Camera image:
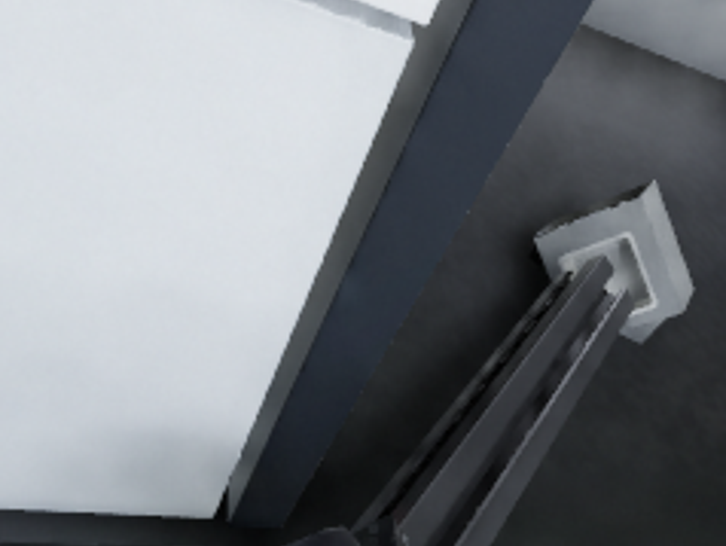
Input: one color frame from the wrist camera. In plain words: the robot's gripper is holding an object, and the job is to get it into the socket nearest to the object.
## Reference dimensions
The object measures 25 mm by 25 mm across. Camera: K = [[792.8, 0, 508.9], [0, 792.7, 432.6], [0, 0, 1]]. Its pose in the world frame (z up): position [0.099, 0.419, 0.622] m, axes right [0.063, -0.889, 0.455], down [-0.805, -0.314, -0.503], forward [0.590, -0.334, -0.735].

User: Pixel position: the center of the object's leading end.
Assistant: (594,292)
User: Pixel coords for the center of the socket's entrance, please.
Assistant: (607,282)
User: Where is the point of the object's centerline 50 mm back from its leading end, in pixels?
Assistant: (549,356)
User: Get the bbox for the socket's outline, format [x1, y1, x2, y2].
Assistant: [562, 236, 653, 324]
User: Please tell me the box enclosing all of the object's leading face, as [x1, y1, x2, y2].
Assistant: [552, 252, 637, 329]
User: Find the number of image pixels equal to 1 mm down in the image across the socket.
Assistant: 2.4
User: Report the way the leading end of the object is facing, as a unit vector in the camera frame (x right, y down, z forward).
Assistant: [0.39, -0.57, 0.72]
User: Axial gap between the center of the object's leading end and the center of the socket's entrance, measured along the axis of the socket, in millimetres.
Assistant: Unclear from this far: probably 0 to 25 mm. A closer look would help.
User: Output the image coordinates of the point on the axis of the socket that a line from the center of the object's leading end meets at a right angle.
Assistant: (599,293)
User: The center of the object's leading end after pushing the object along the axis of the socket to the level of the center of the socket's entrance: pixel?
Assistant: (603,281)
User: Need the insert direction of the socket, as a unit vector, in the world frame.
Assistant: [0.87, -0.43, -0.22]
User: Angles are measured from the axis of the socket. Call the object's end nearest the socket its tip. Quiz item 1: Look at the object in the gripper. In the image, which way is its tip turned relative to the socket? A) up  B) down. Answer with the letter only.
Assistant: A
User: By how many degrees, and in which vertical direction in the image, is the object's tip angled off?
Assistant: 9° up
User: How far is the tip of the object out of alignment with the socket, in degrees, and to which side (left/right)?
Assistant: 4 degrees, right
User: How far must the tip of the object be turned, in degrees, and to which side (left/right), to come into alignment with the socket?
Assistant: 4 degrees, left
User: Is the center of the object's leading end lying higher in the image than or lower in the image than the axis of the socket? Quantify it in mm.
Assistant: Higher, 0.1 mm
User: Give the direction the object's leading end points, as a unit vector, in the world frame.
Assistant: [0.91, -0.41, -0.07]
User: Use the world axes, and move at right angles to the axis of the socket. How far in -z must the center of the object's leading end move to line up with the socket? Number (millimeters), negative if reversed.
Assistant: -1.0
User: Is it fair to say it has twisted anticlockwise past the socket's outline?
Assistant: Yes
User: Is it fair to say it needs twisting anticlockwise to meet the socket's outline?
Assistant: No
